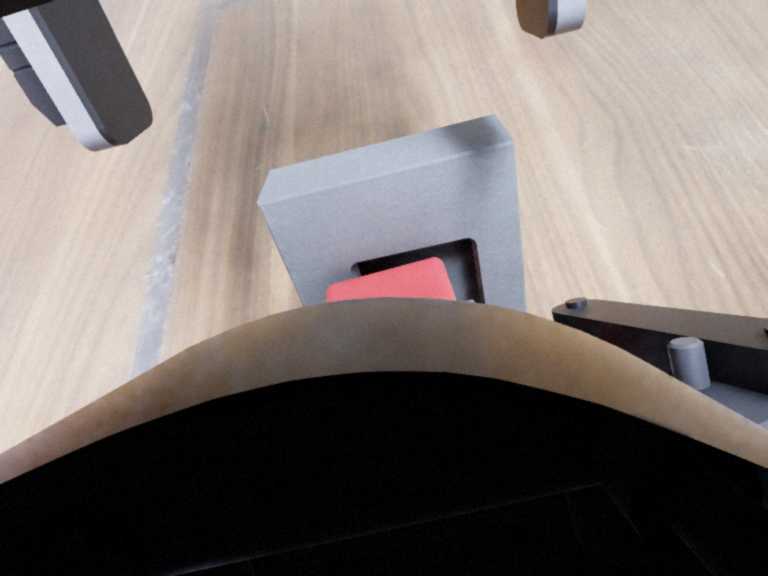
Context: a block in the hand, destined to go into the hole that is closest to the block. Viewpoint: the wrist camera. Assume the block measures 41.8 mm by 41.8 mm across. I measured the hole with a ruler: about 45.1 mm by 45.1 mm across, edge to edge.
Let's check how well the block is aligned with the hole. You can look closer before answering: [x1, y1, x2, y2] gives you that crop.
[240, 140, 560, 460]
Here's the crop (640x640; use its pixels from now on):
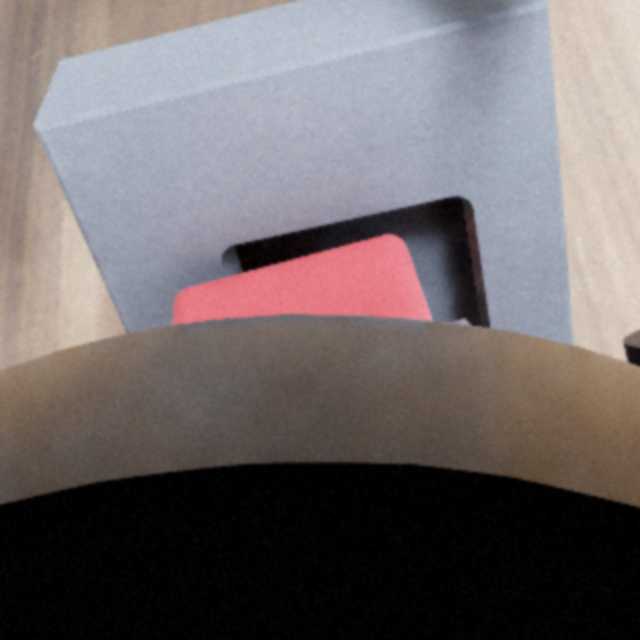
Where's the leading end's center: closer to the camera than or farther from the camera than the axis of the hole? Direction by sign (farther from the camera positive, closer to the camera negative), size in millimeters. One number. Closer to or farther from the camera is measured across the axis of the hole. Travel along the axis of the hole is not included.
+2.1
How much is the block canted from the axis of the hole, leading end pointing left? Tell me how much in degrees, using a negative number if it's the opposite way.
+2.9
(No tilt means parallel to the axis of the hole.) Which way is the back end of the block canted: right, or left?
It's canted right.
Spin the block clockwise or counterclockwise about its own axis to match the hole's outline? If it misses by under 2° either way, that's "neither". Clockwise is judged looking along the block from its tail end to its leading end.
neither
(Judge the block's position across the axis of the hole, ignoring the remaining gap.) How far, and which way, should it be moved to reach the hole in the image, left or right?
10.4 mm right
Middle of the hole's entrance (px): (365, 320)
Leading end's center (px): (312, 344)
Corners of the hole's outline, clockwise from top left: (216, 249), (471, 192), (498, 383), (278, 427)
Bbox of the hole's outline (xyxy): [216, 192, 498, 427]
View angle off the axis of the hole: 38.7°
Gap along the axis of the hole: 2.7 mm
